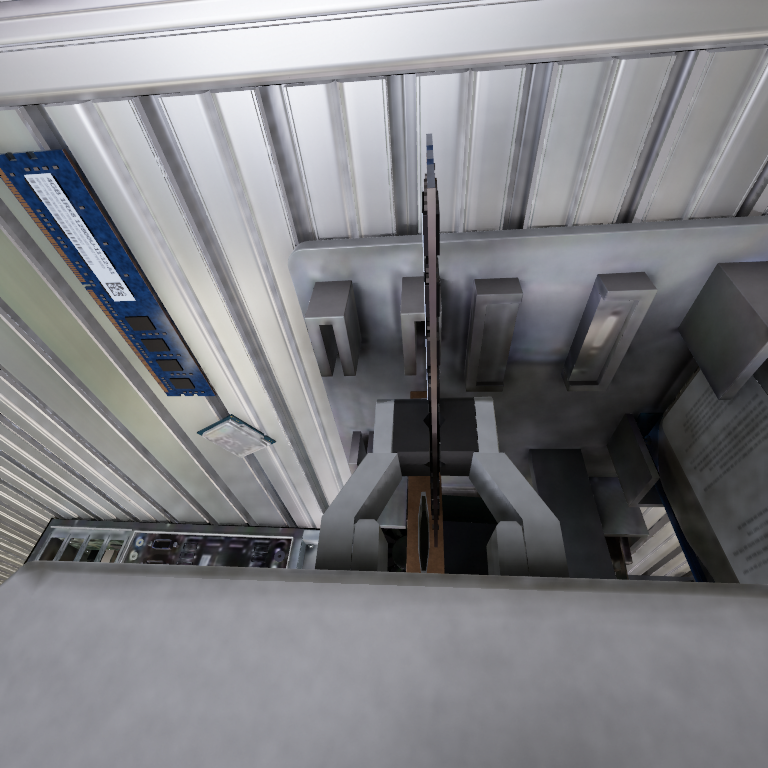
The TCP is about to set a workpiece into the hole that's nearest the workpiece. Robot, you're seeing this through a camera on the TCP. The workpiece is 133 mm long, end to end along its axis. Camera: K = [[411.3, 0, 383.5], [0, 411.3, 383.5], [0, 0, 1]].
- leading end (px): (435, 511)
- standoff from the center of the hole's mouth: 4.7 mm

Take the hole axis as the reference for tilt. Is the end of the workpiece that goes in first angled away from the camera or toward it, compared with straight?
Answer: toward

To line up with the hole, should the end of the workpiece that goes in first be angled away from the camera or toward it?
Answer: away
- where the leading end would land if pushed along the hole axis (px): (435, 515)
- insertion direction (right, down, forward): [0.09, 0.65, 0.75]
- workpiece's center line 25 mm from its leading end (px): (434, 478)
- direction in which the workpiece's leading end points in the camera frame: [0.09, 0.70, 0.71]
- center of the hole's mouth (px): (423, 531)

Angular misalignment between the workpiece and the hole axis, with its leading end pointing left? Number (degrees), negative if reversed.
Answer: -1

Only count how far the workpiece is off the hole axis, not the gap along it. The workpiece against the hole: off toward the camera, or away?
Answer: away
